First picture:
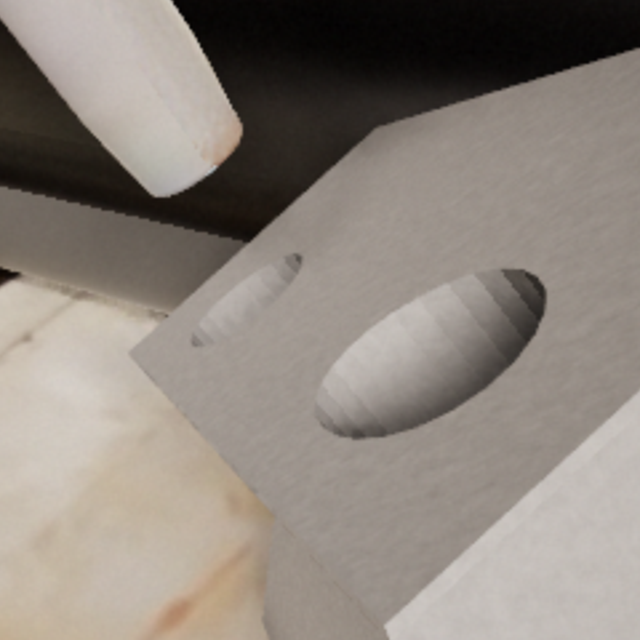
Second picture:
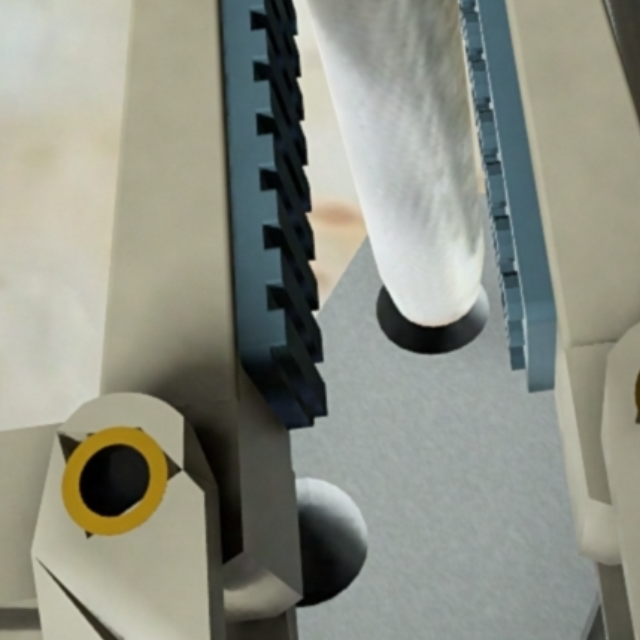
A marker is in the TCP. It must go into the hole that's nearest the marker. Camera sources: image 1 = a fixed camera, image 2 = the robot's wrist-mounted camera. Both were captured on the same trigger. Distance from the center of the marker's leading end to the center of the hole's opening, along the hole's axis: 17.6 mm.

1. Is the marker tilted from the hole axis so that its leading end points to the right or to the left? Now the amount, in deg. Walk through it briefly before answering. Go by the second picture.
Leading end at (435, 286)
50 mm back along its center line: (397, 91)
If it were straight, that would be at (435, 27)
The difference has a component of 37.4 px to the left
At about 8.75 px/mm, that's 37.4 / 8.75 = 4.3 mm
Its back end leans asin(4.3 / 50) = 5° that way, so its leading end points to the right
Final answer: Right, 5 degrees
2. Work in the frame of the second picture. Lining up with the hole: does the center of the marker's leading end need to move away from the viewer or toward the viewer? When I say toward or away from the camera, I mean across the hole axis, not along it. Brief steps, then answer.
The second picture: leading end at (435, 286), hole at (431, 304)
The first picture: leading end at (198, 167), hole at (243, 302)
Let g be the gap along the axis, d the offset away from the second picture's camera, and s the offset to the right in the second picture
s ≈ 0.7 mm
In the second picture it looks 2.5 mm out along the axis: 0.59 g + 0.81 d = 2.5
In the first picture it looks 15.0 mm out along the axis: 0.97 g + 0.22 d + 0.15 s = 15.0
Solving: g = 17.6 mm, d = -9.7 mm
Final answer: Away
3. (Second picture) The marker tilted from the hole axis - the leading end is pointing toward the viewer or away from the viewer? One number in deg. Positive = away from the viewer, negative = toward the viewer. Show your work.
Leading end at (435, 286)
50 mm back along its center line: (397, 91)
If it were straight, that would be at (435, 27)
The difference has a component of 56.7 px toward the viewer
At about 6.02 px/mm, that's 56.7 / 6.02 = 9.4 mm
Its back end leans asin(9.4 / 50) = 11° that way, so its leading end points away from the viewer
Final answer: 11
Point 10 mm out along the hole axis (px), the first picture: (194, 243)
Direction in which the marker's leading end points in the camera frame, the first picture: [0.61, 0.69, 0.38]
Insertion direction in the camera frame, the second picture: [-0.01, 0.72, 0.70]
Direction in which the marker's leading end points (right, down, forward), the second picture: [0.07, 0.57, 0.82]
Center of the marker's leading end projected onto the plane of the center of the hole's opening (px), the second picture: (435, 356)
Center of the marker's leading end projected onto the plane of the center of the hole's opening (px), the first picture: (293, 282)
